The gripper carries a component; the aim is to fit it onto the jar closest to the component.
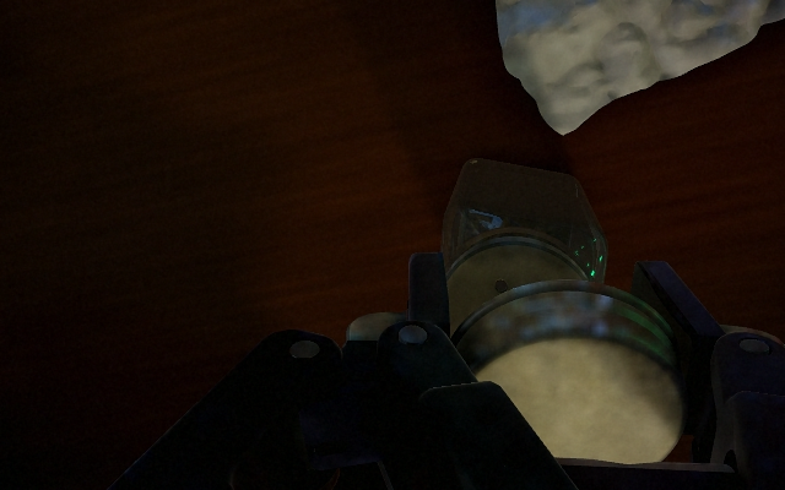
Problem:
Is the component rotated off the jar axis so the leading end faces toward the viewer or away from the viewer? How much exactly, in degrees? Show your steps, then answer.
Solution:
If it were straight, the component would be seen about 24° from end-on
It's seen about 48° from end-on
Its back end leans 48 - 24 = 24° away from the viewer, so its leading end points toward the viewer
Answer: 24° toward
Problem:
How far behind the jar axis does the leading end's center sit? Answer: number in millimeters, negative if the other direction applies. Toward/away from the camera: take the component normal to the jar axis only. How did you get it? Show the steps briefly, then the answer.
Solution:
Leading end at (559, 372), jar at (517, 328)
Gap along the axis ≈ 35.5 mm
Pushed straight on, it lands at (545, 312)
Its miss has a component of 11.2 px toward the viewer
Scale that way ≈ 3.93 px/mm
Offset = 11.2 / 3.93 = 2.8 mm
Answer: -2.8
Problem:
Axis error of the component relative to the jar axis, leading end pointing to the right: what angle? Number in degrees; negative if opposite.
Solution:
-1
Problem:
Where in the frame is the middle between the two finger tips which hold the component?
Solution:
(532, 291)
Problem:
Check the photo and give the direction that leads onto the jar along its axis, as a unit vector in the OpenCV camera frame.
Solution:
[0.13, -0.23, 0.96]
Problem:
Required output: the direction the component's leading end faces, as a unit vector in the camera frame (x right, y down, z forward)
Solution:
[0.02, -0.60, 0.80]
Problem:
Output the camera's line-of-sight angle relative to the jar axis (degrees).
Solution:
20
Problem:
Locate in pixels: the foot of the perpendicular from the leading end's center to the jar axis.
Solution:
(523, 390)
